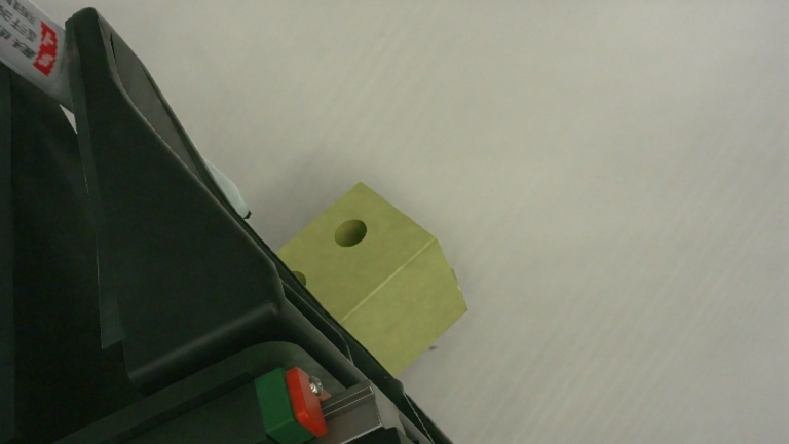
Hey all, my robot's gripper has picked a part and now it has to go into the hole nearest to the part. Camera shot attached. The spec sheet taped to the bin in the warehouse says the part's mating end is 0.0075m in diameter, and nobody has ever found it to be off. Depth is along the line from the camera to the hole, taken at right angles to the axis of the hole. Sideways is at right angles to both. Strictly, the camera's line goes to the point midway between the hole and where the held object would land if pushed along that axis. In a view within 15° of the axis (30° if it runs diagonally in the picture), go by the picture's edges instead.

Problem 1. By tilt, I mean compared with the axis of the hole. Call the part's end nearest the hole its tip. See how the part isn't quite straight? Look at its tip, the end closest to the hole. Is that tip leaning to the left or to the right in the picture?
Right

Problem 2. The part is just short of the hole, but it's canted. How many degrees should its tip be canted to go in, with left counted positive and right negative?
+10°

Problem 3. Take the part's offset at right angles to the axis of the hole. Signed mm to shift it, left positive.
1 mm

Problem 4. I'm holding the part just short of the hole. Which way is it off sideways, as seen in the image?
Right.

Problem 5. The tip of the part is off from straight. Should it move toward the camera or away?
toward

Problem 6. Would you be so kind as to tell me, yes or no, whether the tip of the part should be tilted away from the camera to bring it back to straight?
No
